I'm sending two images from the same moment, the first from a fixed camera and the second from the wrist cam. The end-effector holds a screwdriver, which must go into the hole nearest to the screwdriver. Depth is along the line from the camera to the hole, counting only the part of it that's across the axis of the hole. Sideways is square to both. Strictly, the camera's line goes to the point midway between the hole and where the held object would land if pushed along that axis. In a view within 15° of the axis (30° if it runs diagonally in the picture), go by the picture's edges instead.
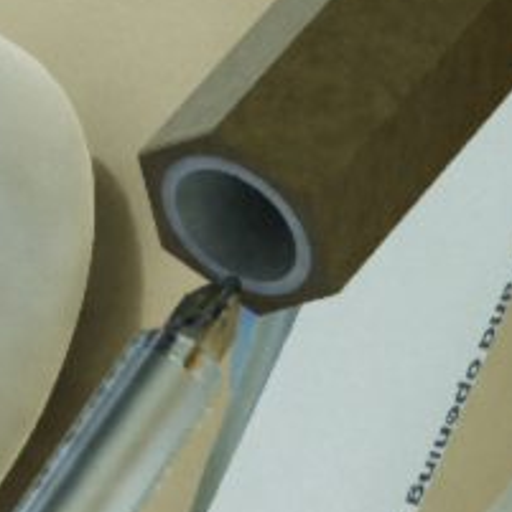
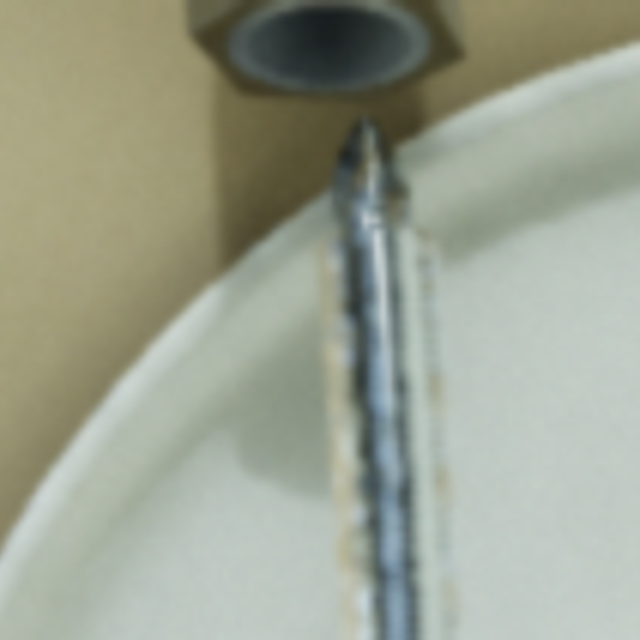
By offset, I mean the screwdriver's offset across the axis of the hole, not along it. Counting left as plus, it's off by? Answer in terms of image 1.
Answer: -3 mm
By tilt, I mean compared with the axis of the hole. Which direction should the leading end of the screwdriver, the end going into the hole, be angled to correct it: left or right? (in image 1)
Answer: right
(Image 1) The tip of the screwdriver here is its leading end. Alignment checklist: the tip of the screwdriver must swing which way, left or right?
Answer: right
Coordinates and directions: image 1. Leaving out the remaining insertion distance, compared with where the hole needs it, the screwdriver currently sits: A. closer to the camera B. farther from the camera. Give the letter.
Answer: A
